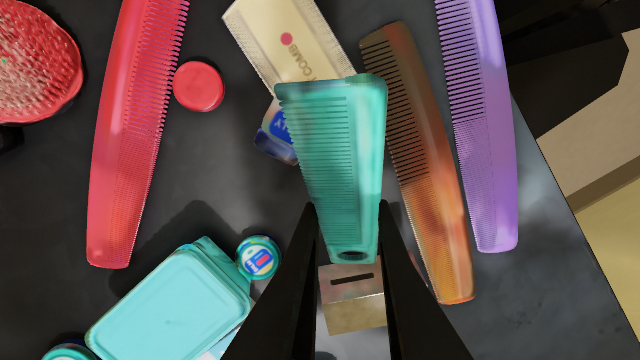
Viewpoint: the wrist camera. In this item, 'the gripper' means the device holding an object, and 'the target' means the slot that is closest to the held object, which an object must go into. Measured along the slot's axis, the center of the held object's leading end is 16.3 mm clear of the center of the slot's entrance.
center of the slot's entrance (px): (352, 278)
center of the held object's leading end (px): (353, 261)
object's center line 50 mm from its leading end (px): (349, 231)
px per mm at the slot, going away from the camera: 1.2
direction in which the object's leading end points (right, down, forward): [0.14, 0.52, 0.84]
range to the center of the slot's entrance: 22.0 cm
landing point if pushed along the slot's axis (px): (356, 278)
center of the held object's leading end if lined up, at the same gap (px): (349, 261)
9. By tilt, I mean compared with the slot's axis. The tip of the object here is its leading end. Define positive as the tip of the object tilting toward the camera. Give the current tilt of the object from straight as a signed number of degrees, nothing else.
-26
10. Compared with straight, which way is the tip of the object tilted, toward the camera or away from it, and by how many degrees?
Away from the camera, 26°
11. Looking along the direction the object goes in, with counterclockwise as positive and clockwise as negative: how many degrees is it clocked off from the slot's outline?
-12°
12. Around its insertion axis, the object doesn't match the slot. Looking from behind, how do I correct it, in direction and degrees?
Counter-clockwise by 12°
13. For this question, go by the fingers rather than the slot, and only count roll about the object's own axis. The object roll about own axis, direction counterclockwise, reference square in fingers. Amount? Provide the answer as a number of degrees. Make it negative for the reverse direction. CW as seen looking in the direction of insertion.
-1
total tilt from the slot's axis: 26 degrees
